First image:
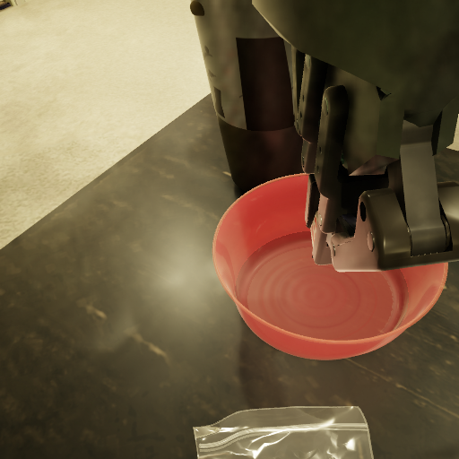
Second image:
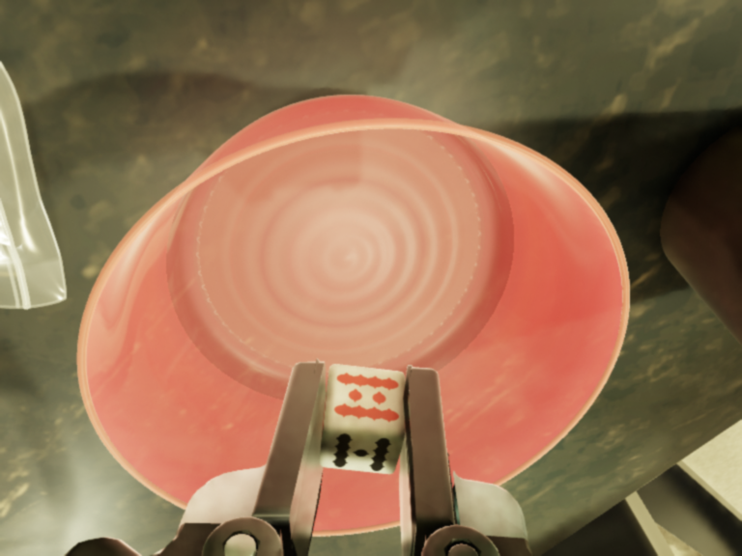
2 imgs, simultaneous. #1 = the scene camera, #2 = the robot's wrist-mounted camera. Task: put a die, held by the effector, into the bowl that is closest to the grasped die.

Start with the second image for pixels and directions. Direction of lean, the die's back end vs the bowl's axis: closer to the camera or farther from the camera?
farther

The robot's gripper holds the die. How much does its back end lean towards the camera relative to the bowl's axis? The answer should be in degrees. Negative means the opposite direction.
-6

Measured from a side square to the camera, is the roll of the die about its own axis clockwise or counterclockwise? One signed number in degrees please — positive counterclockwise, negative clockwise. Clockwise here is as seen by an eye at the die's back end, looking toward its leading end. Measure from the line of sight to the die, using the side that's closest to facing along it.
-5

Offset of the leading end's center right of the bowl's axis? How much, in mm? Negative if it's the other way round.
-2

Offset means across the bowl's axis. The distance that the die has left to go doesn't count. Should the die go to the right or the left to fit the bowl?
It should go to the right.

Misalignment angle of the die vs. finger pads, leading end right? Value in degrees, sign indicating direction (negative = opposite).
0

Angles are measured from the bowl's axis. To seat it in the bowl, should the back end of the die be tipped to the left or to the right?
right

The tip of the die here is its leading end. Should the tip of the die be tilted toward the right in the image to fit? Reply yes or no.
no
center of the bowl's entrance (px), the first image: (325, 242)
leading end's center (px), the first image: (326, 241)
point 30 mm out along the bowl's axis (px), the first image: (329, 199)
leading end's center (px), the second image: (363, 387)
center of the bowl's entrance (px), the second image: (369, 377)
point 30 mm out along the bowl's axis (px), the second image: (396, 493)
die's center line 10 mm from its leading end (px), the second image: (361, 427)
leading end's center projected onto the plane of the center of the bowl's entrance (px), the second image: (361, 378)
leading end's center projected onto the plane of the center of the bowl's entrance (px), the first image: (326, 245)
